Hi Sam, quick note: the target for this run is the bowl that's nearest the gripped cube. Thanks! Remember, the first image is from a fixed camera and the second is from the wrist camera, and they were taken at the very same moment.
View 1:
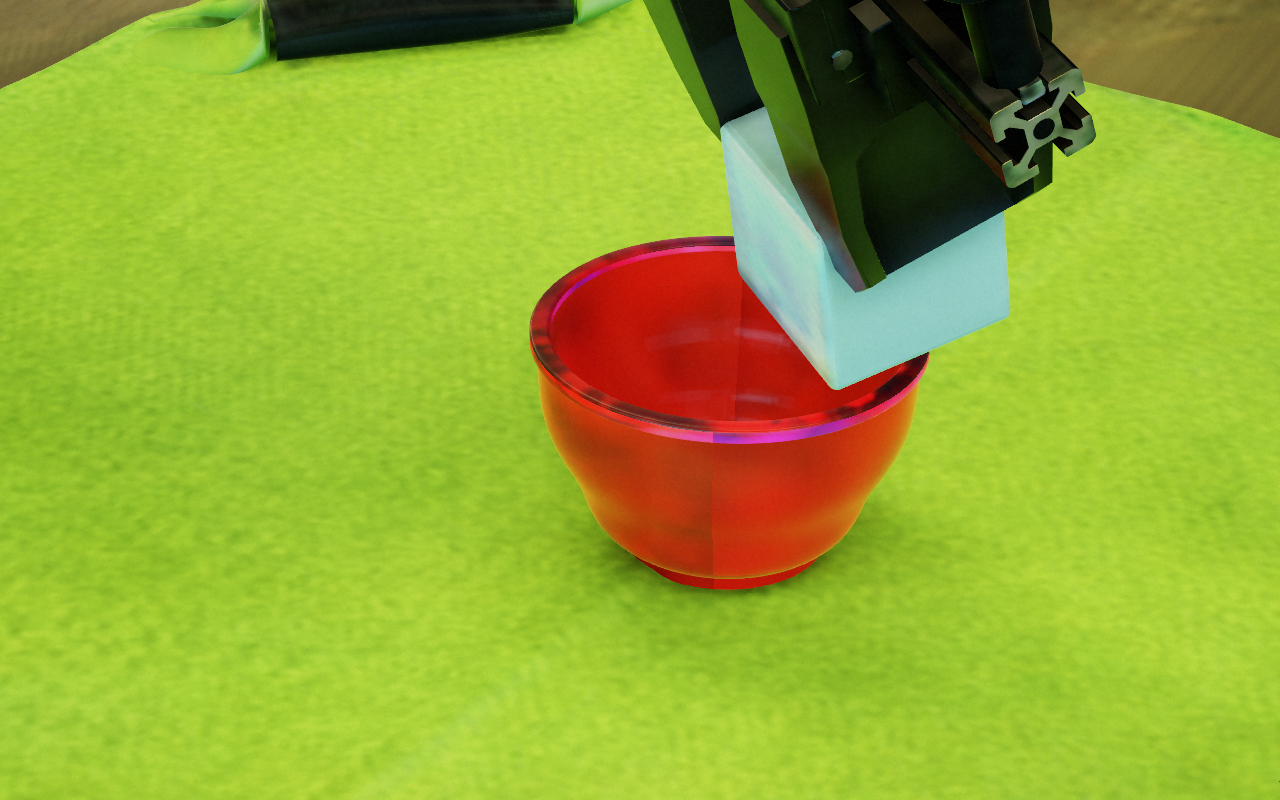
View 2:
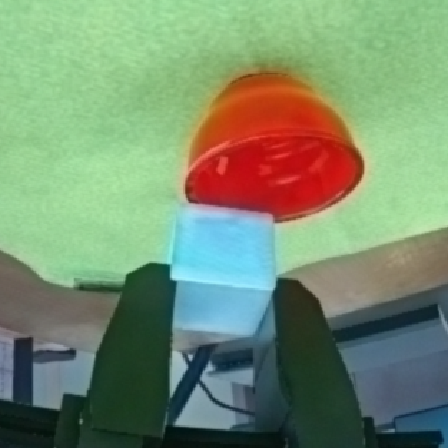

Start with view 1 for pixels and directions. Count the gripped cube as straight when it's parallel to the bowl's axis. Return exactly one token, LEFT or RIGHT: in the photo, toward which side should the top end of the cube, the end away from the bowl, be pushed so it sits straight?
RIGHT

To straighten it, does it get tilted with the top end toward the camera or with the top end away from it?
Top away

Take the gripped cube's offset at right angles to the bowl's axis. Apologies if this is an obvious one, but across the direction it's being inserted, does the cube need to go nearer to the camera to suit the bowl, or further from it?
further

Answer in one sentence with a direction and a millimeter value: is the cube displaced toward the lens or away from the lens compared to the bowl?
It is displaced 6.6 mm toward the lens.

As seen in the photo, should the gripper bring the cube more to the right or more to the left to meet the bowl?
It should bring it more to the left.

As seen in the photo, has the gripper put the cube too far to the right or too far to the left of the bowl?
It has put it too far to the right.
